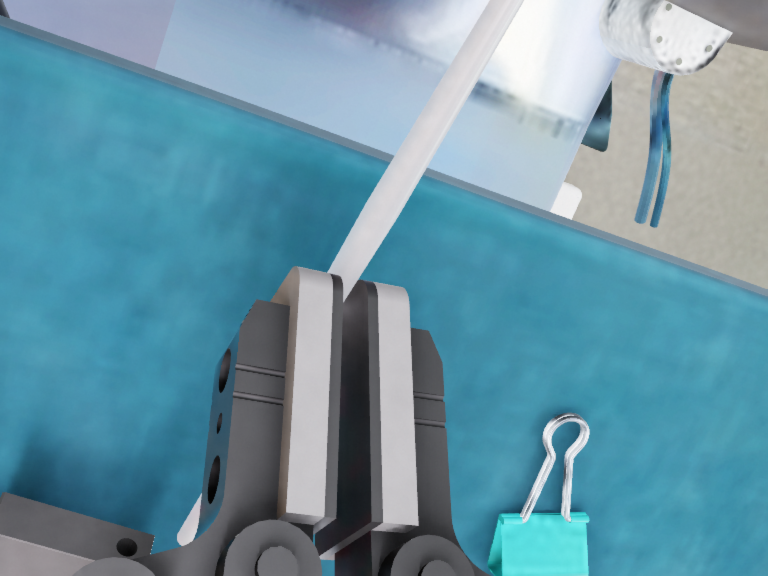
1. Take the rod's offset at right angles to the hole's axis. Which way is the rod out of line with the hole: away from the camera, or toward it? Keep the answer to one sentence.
It is out of line toward the camera.
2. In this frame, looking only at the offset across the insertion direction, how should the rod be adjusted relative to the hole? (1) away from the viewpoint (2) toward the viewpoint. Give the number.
1
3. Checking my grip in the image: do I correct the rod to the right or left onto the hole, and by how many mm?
Left, 11.4 mm
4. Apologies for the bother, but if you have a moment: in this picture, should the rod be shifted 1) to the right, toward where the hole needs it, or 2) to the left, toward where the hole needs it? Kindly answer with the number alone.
2
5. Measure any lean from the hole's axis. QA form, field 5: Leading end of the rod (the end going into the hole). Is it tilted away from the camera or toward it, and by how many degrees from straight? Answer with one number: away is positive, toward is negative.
12°
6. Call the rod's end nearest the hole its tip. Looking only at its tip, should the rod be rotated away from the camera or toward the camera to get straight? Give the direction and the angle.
Toward the camera, 12°
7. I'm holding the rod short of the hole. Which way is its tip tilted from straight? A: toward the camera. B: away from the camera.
B
